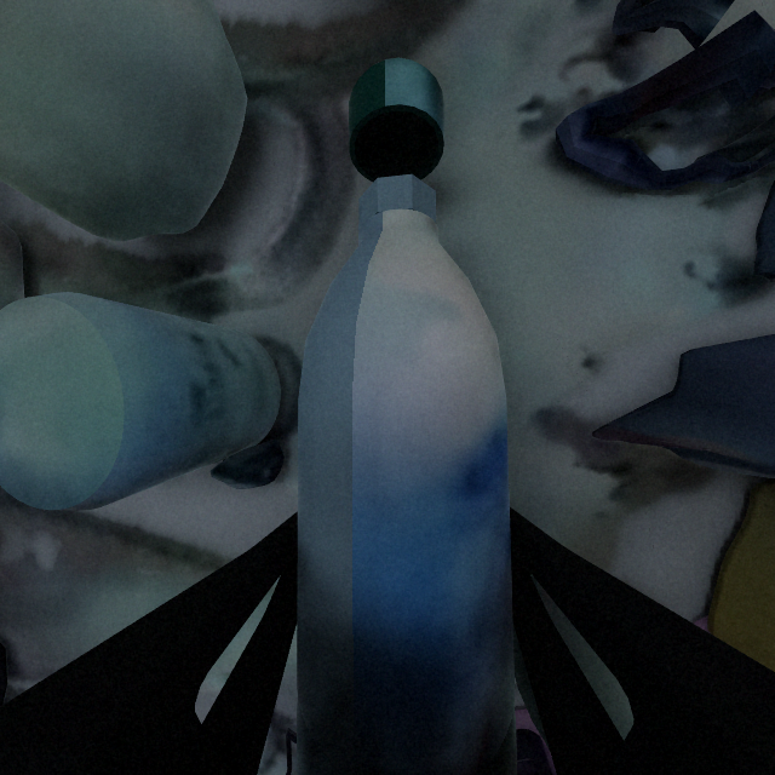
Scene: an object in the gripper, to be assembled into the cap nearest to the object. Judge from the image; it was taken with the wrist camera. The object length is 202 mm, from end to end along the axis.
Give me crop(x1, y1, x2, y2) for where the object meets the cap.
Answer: crop(150, 0, 610, 460)
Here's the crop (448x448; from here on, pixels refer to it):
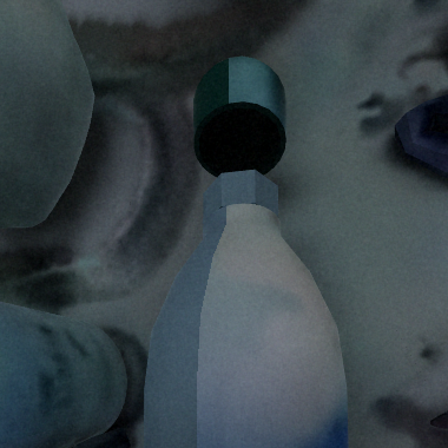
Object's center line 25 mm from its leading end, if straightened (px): [241, 268]

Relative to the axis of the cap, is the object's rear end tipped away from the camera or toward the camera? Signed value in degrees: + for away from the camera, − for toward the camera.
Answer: -5

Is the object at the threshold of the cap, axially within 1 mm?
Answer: No
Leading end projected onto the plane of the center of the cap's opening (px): [240, 149]
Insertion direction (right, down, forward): [-0.01, -1.00, -0.04]

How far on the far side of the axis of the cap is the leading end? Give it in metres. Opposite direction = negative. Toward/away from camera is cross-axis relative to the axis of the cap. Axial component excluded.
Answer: 0.0004
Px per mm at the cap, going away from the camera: 2.3
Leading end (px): [241, 200]
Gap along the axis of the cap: 0.0187 m
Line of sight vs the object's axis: 53°
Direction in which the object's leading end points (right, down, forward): [-0.01, -1.00, 0.04]
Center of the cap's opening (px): [239, 148]
